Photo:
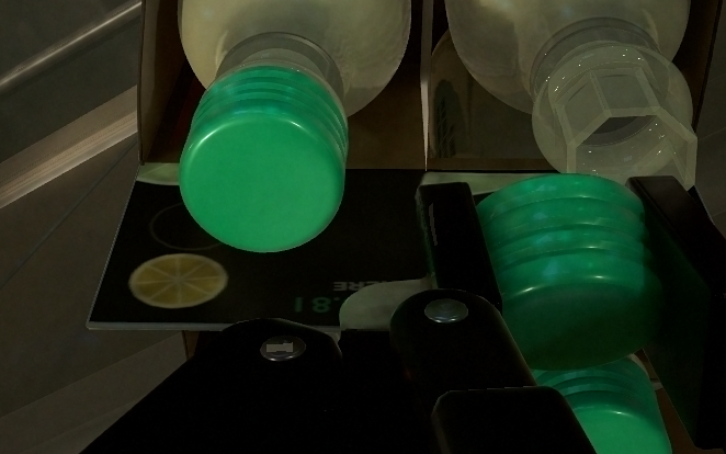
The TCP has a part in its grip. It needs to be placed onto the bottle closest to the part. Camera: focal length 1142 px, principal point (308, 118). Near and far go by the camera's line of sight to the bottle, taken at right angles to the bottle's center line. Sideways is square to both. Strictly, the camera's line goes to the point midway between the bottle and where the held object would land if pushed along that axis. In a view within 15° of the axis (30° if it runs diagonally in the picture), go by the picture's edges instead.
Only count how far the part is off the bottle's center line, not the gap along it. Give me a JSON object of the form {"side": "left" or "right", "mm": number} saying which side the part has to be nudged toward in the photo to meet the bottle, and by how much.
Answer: {"side": "right", "mm": 13}
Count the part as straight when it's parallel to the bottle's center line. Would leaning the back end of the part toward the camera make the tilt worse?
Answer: No
